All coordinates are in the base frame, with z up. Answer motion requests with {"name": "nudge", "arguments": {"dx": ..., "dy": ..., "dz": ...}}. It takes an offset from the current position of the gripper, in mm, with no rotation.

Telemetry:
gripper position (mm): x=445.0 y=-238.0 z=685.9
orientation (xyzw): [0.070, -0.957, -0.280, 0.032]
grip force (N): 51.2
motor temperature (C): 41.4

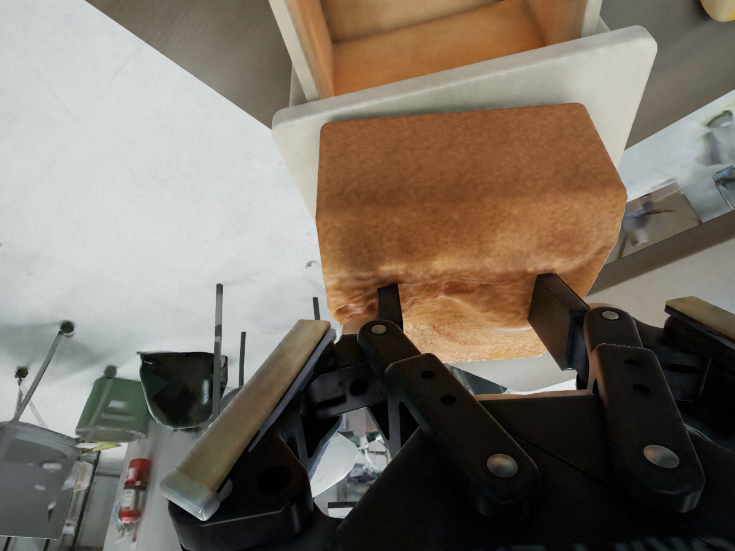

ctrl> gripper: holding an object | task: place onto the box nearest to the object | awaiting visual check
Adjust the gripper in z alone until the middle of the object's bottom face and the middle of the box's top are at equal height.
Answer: {"name": "nudge", "arguments": {"dx": 0.0, "dy": 0.0, "dz": -3.8}}
